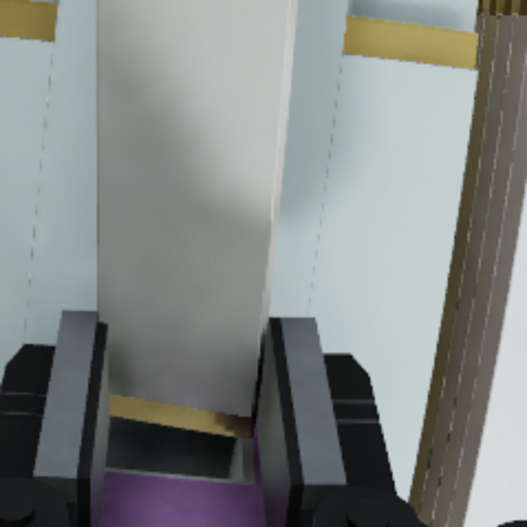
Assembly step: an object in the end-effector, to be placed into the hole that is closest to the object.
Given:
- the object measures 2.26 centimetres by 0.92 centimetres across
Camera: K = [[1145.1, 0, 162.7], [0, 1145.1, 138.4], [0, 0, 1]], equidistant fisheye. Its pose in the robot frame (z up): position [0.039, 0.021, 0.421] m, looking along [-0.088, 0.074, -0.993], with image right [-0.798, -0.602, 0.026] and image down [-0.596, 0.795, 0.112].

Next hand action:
Tilt the object's tail end 5 degrees right and 3 degrees to the far side, pivoting on its leading end. Twist it 11 degrees counterclockwise, as seen from its tail end. Shift the object 2.8 mm left. Then push it straight in.
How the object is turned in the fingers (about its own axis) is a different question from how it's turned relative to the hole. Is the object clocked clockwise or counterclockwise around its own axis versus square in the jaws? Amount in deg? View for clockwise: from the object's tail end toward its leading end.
clockwise, 12 degrees
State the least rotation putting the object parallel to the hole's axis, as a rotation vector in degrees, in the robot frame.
[4, 0, -5]
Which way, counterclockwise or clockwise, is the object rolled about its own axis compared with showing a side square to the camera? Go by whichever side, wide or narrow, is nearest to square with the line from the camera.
clockwise
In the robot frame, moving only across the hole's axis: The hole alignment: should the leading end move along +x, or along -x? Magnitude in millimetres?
+x, 2.4 mm
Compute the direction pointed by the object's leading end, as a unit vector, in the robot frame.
[-0.54, 0.74, -0.40]
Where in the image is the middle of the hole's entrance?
(156, 443)
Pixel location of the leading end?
(179, 417)
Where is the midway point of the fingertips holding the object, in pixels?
(186, 394)
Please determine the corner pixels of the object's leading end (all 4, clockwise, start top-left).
(110, 394), (256, 419), (251, 441), (102, 415)
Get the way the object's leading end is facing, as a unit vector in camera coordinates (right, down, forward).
[-0.03, 0.87, 0.50]
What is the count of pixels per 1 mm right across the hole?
6.6
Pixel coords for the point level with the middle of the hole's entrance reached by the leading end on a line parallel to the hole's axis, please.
(174, 447)
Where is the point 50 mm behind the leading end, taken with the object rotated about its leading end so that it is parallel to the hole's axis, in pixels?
(228, 117)
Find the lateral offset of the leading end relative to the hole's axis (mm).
2.8 mm
